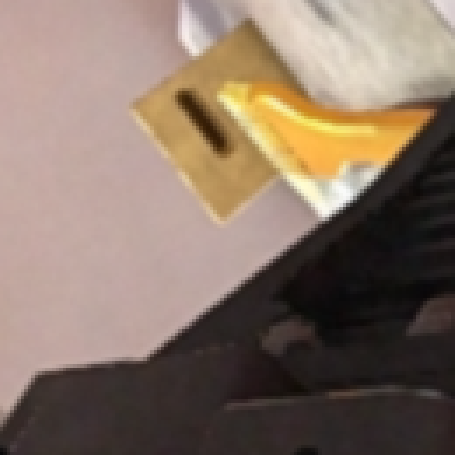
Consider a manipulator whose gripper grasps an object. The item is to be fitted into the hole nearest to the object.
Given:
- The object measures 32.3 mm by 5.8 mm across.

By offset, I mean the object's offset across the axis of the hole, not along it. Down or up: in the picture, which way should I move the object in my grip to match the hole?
up
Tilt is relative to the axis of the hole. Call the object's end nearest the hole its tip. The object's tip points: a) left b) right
a
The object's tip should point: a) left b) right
b
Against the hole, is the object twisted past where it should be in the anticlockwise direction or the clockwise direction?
anticlockwise
